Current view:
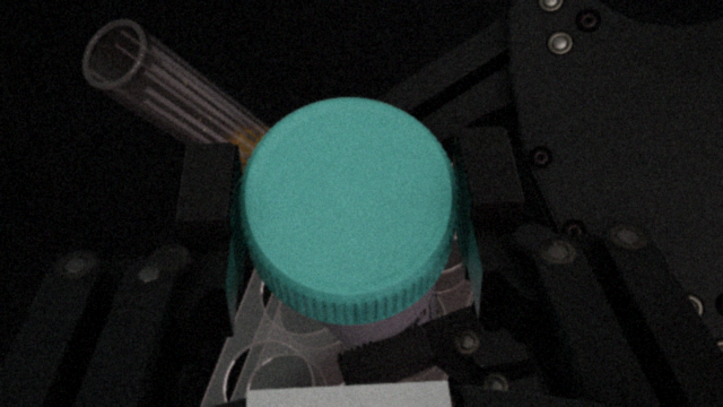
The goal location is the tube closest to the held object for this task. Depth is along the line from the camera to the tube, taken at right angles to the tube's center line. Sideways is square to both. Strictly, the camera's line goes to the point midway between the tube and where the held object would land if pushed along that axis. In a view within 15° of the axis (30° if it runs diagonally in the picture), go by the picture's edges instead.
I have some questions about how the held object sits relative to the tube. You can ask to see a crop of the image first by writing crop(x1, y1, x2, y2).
crop(210, 77, 540, 407)
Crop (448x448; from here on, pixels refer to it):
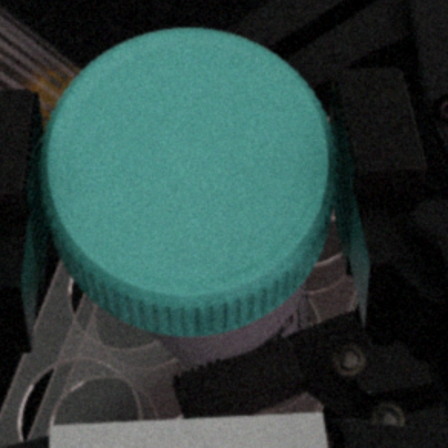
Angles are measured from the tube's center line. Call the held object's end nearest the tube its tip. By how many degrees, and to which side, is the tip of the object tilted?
5° to the left
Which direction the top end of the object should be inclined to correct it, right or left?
It should be inclined to the left.
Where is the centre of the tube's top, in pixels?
(201, 234)
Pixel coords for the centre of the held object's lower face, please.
(189, 196)
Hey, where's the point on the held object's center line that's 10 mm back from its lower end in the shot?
(188, 169)
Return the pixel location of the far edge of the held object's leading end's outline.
(142, 74)
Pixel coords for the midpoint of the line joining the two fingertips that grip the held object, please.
(186, 107)
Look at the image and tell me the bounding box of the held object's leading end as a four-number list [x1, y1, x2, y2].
[48, 67, 331, 336]
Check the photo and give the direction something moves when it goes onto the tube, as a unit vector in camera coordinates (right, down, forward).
[0.09, 0.29, 0.95]
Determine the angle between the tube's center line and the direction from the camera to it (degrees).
15
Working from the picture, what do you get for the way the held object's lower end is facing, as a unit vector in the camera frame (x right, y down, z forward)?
[0.00, 0.32, 0.95]
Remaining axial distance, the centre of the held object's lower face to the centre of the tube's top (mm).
18.7 mm
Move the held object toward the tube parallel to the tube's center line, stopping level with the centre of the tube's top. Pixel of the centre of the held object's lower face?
(203, 234)
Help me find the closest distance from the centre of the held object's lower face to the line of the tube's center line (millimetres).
0.3
